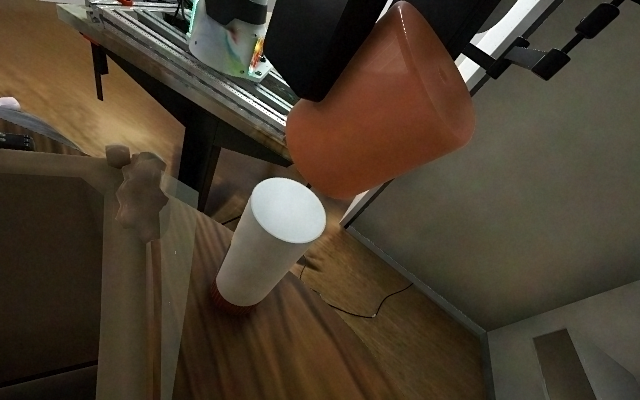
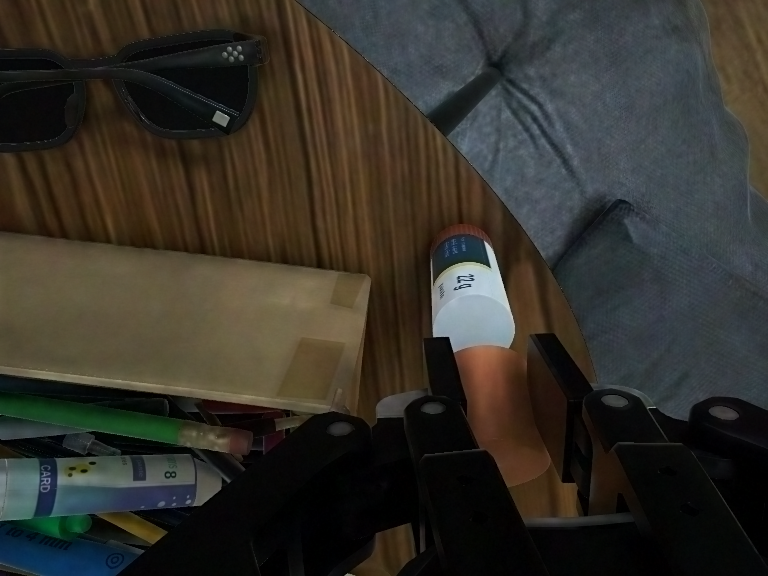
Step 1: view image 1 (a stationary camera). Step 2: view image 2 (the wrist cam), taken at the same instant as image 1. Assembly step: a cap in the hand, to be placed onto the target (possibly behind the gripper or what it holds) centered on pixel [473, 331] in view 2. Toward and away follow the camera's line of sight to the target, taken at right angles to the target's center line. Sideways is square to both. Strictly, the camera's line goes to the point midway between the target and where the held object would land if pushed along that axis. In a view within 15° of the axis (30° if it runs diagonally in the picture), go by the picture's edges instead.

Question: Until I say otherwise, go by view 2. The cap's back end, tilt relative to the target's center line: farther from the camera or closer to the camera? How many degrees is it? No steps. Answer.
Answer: farther, 21.7°
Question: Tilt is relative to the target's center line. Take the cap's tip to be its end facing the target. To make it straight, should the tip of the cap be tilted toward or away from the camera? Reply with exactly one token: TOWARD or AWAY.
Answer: AWAY
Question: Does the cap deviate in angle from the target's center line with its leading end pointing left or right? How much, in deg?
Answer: left, 0.8°
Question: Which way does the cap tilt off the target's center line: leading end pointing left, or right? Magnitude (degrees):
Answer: left, 0.8°
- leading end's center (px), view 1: (330, 148)
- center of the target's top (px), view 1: (290, 207)
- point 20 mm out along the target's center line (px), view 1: (317, 165)
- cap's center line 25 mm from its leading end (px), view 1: (418, 91)
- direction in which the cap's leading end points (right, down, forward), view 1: [-0.63, 0.28, 0.72]
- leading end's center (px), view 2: (480, 375)
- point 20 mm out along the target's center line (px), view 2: (478, 362)
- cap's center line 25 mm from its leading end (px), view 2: (493, 451)
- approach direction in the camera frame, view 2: [0.06, -0.40, 0.91]
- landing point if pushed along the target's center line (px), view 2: (473, 332)
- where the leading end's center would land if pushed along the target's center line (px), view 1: (291, 208)
